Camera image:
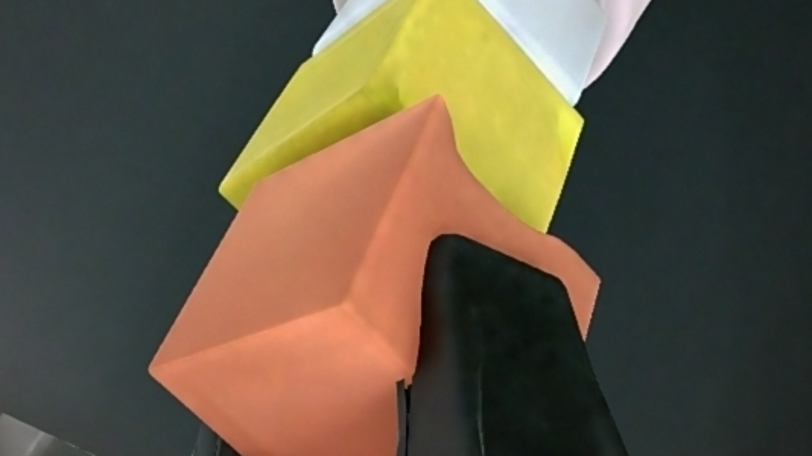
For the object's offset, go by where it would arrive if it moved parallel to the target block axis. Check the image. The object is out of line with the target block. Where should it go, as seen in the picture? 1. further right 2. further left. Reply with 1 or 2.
2

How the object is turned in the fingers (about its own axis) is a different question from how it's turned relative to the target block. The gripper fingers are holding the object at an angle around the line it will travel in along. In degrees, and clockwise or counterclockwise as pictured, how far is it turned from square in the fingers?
5 degrees, clockwise

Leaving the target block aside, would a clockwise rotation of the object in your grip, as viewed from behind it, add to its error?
Yes

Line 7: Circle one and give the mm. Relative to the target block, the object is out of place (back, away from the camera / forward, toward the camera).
Forward, toward the camera, 6.9 mm

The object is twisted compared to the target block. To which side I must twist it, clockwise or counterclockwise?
Counterclockwise

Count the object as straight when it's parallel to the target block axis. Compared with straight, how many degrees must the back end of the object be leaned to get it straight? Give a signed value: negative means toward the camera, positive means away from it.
-2°

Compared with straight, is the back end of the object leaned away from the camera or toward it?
Away from the camera
